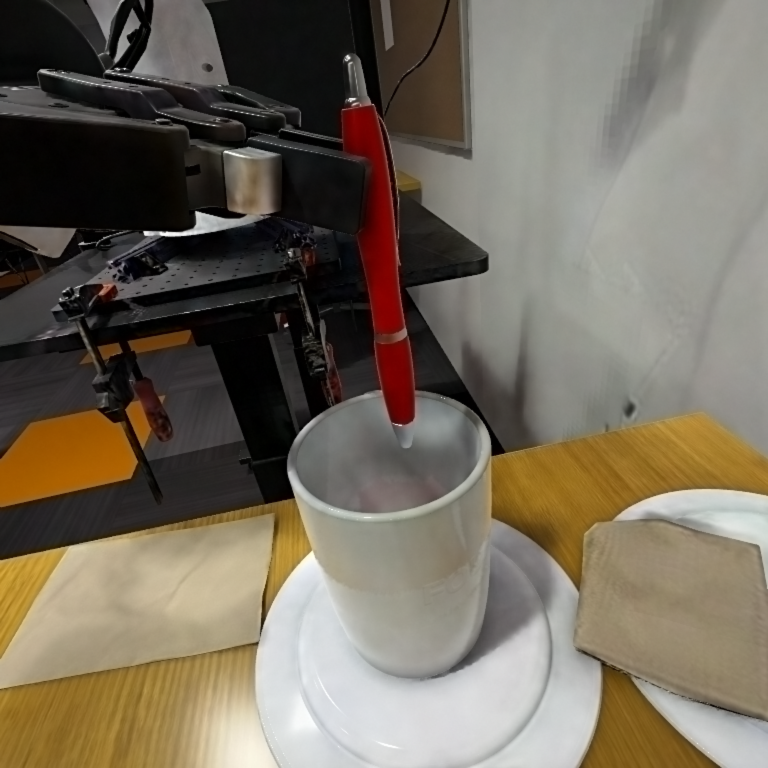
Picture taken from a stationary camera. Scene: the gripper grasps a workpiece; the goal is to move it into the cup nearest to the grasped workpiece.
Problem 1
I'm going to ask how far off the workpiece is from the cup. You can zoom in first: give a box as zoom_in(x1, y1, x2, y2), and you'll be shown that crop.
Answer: zoom_in(220, 330, 600, 710)
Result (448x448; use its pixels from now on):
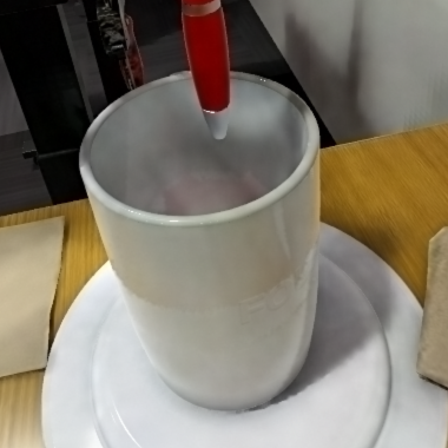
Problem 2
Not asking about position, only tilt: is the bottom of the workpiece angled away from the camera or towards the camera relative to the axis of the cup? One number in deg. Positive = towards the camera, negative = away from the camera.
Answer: -0.7
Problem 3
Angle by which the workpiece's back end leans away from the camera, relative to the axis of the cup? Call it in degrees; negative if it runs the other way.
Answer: -0.7
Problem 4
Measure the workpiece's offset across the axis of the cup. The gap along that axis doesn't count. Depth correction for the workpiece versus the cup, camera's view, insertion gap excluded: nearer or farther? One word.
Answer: farther
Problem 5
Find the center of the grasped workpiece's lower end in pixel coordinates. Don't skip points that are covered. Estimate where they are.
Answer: [219, 136]
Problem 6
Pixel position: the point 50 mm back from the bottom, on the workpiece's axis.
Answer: [201, 11]
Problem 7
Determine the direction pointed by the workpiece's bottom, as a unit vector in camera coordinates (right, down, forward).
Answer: [0.14, 0.85, 0.51]
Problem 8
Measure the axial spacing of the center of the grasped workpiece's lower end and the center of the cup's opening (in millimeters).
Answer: 3.8 mm
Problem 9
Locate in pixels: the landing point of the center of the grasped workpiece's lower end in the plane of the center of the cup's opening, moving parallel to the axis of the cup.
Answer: [220, 144]
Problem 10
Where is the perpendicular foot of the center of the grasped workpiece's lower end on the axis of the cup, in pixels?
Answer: [196, 124]
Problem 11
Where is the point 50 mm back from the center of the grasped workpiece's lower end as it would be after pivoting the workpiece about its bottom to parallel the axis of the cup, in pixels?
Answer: [203, 9]
